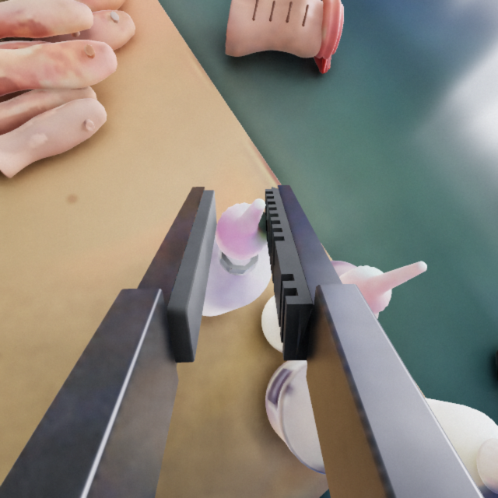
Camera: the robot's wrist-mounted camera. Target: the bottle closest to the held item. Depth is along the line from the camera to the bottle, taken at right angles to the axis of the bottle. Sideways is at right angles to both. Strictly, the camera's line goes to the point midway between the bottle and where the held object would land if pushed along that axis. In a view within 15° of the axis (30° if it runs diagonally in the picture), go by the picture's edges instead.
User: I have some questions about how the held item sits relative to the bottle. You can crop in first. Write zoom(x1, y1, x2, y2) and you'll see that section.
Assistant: zoom(170, 100, 340, 270)
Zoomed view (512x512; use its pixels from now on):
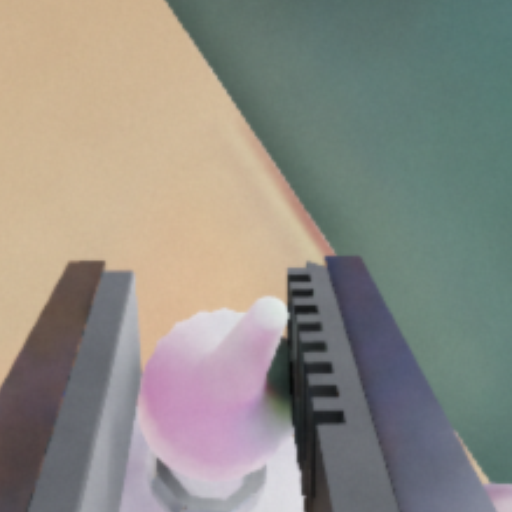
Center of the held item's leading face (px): (212, 407)
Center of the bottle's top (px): (211, 456)
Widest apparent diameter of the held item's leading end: 151 px
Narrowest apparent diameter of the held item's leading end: 147 px
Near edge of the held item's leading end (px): (180, 476)
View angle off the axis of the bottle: 18 deg
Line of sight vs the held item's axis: 13 deg
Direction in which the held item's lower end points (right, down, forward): [-0.14, 0.16, 0.98]
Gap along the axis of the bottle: 2.2 mm
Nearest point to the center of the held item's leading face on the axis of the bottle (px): (213, 451)
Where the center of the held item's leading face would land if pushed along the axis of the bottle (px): (209, 413)
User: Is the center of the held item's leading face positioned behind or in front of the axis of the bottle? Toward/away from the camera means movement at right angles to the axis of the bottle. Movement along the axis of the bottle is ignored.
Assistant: Behind
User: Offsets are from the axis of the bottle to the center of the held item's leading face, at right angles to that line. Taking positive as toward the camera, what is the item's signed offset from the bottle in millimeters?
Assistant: -4.5 mm
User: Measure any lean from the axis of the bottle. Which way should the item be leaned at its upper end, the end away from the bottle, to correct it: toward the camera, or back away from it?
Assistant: Back away from it
